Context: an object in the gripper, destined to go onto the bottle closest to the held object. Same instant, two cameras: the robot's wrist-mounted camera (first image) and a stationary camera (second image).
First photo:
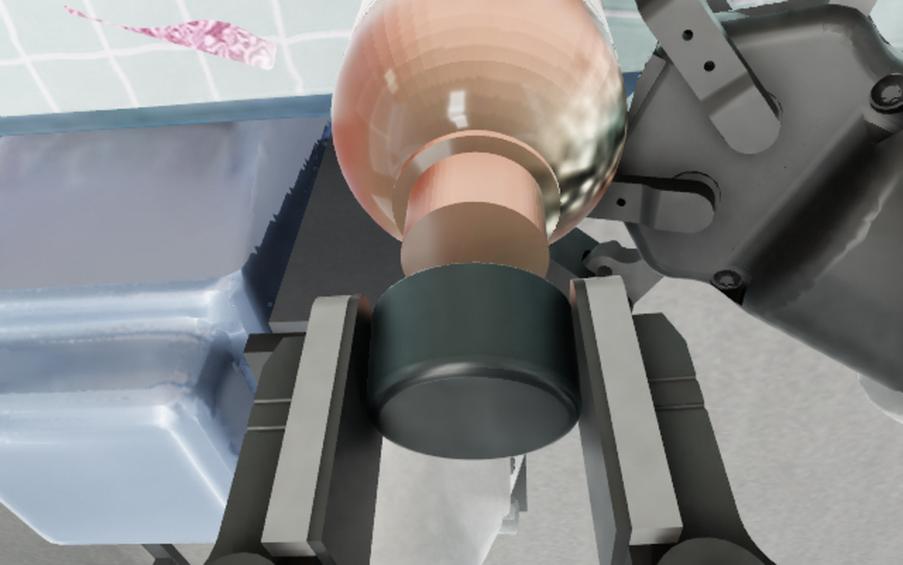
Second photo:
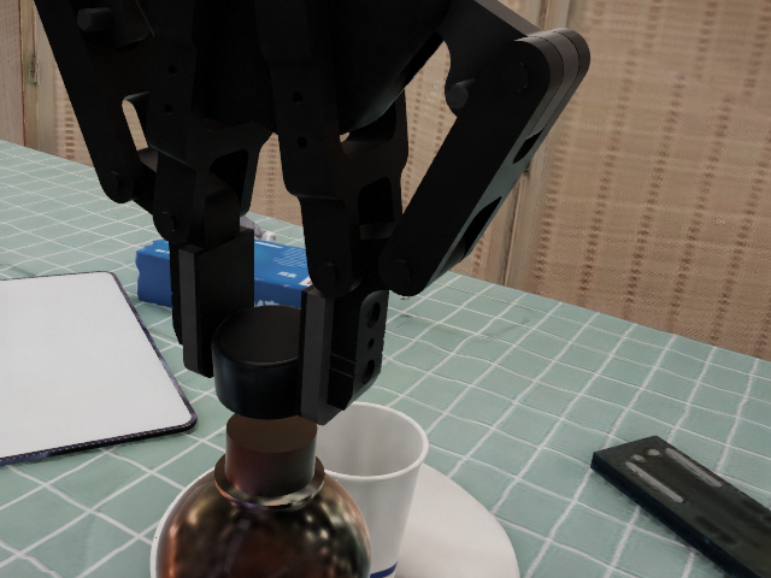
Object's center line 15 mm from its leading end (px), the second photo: (270, 337)
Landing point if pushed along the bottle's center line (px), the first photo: (474, 263)
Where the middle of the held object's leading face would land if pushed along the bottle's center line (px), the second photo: (270, 427)
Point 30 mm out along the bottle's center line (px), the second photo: (276, 328)
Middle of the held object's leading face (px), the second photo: (273, 383)
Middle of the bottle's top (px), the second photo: (272, 426)
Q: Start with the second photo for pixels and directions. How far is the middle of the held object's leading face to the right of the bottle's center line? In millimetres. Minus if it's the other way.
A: -0.3
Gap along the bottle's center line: 13.8 mm
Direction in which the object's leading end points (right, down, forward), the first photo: [0.01, -0.80, 0.60]
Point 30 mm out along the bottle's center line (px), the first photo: (471, 409)
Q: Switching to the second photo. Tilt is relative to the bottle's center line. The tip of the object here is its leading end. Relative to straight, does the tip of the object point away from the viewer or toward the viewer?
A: away
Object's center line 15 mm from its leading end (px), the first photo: (473, 413)
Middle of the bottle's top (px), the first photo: (474, 261)
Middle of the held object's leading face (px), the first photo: (472, 323)
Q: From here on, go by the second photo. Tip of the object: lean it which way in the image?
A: Left
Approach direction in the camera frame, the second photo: [-0.09, 0.92, 0.38]
